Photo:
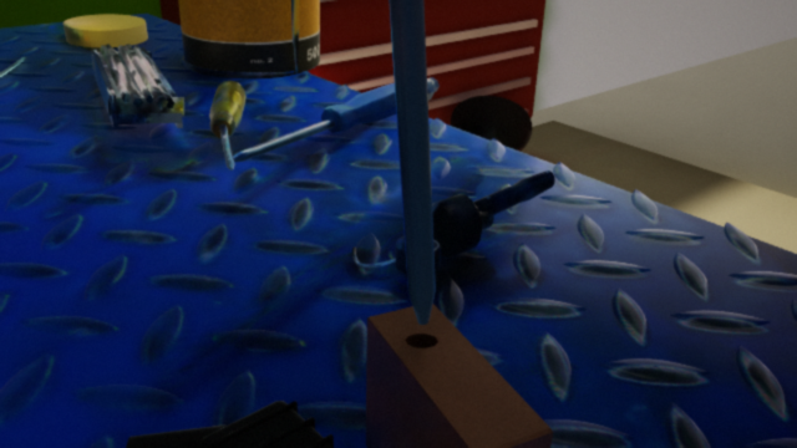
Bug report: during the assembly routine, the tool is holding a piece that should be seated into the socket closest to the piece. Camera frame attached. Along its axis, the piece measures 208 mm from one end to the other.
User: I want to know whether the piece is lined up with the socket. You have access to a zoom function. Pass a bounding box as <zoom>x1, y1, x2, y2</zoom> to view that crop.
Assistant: <zoom>350, 230, 490, 370</zoom>
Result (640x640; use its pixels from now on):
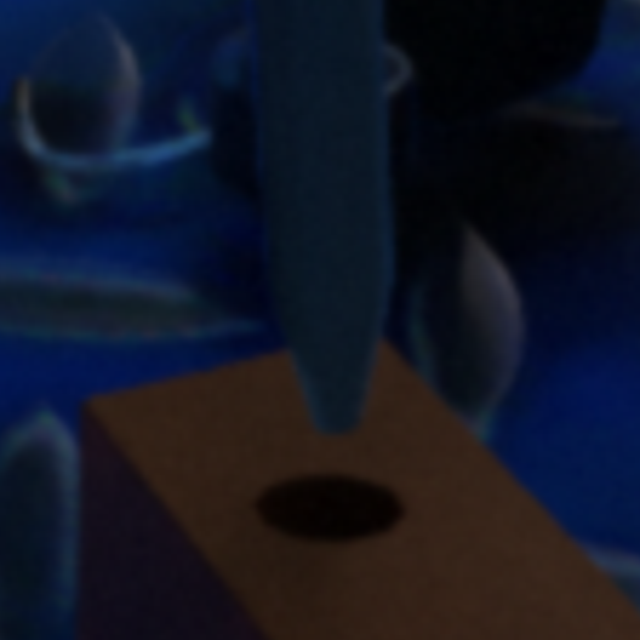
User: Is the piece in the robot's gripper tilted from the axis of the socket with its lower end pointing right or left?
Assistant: right
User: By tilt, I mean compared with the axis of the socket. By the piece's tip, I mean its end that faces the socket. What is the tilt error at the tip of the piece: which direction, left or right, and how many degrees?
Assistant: Right, 6°
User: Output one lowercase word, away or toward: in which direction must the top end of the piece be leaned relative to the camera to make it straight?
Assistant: away
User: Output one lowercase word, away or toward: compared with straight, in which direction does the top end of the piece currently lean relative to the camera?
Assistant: toward
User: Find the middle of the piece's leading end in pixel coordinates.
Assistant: (338, 424)
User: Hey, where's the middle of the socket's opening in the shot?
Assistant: (329, 507)
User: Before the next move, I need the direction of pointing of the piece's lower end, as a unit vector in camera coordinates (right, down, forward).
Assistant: [0.08, 0.86, 0.51]
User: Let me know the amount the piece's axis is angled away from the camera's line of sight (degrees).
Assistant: 52°
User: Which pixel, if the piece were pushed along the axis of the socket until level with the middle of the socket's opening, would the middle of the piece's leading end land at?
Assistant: (333, 508)
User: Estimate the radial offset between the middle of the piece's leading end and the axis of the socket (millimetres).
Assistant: 0.2 mm
